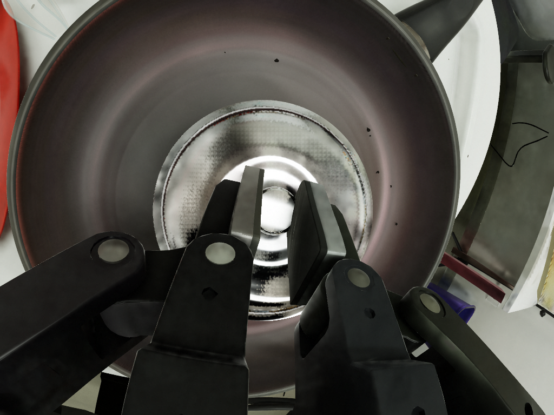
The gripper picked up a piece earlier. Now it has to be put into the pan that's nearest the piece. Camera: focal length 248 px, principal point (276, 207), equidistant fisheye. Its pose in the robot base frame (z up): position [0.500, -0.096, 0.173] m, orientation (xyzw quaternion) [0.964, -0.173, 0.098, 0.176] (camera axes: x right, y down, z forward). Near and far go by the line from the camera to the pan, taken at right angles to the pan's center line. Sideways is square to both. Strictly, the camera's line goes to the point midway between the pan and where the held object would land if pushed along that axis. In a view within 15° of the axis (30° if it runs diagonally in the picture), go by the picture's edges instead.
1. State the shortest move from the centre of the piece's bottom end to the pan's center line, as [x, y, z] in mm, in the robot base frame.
[-6.1, -24.6, 0.0]
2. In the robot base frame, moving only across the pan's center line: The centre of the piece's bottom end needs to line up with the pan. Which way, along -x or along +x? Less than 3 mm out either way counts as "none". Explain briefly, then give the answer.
Move right ≈ -9.1 mm, along [0.99, 0.12, 0.00]
Move farther from the camera ≈ 23.6 mm, along [0.12, -0.99, 0.00]
x: -9.1 × 0.99 + 23.6 × 0.12 = -6.2 mm
=> -x
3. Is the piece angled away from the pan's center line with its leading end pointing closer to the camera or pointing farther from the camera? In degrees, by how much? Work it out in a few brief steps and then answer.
Leading end at (268, 210)
10 mm back along its center line: (271, 210)
If it were straight, that would be at (274, 219)
The difference has a component of 7.8 px closer to the camera
At about 2.44 px/mm, that's 7.8 / 2.44 = 3.2 mm
Its back end leans asin(3.2 / 10) = 19° that way, so its leading end points farther from the camera
=> 19 deg farther
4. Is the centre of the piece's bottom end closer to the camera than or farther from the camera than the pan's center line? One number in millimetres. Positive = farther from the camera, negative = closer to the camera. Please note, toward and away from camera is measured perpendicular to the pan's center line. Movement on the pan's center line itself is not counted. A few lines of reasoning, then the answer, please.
Leading end at (268, 210), pan at (265, 246)
Gap along the axis ≈ 17.1 mm
Pushed straight in, it lands at (260, 199)
Its miss has a component of 43.4 px closer to the camera
Scale that way ≈ 1.84 px/mm
Offset = 43.4 / 1.84 = 23.6 mm
=> -23.6
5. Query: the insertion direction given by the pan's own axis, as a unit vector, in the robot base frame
[0.00, 0.00, -1.00]
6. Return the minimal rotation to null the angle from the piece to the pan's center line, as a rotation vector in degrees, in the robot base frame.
[19, -1, 0]
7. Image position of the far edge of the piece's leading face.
(321, 303)
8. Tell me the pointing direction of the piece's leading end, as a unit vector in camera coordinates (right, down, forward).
[-0.16, 0.01, 0.99]
